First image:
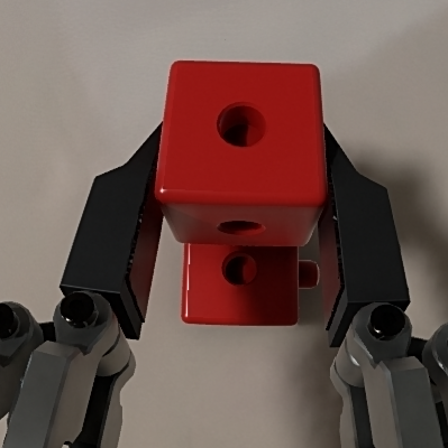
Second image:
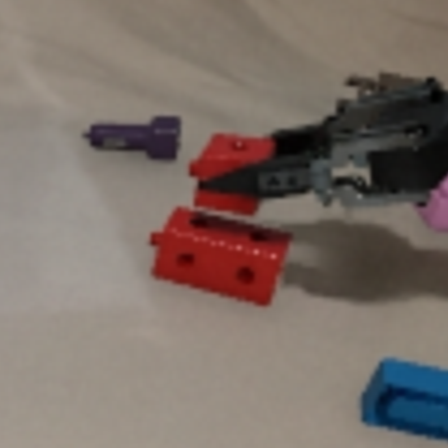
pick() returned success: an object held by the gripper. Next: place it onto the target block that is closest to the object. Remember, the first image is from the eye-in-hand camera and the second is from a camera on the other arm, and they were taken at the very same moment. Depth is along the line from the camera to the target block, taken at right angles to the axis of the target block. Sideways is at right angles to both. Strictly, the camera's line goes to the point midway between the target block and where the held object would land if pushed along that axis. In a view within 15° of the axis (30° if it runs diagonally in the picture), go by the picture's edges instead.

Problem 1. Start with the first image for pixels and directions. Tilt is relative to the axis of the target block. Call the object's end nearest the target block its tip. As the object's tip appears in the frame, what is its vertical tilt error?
Tip tilted down

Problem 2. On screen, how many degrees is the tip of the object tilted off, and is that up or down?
6°, down

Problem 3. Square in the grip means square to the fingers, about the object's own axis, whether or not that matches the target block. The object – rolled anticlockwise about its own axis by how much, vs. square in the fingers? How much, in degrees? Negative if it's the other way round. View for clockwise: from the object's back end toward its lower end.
1

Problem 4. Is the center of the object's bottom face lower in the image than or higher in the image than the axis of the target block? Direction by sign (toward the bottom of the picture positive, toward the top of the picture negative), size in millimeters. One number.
-3.1

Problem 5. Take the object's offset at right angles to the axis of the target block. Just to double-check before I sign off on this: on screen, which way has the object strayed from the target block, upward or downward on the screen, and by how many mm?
Upward, 3.1 mm

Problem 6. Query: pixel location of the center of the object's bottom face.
(242, 186)

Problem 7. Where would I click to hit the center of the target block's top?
(242, 211)

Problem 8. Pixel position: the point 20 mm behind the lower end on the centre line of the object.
(242, 154)

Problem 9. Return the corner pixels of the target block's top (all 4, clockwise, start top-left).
(195, 109), (295, 112), (298, 323), (182, 321)

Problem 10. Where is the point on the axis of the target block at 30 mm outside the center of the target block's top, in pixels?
(242, 184)

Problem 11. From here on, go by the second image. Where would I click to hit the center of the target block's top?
(228, 229)

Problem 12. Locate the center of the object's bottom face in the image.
(230, 201)

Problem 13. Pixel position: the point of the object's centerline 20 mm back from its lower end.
(234, 170)

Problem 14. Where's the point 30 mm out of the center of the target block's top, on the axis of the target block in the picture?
(240, 184)

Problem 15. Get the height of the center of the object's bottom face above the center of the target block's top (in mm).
18.0 mm

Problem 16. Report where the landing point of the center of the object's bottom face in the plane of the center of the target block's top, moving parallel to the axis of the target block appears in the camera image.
(222, 228)

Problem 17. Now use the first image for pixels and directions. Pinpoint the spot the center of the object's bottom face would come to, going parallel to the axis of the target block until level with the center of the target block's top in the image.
(242, 202)
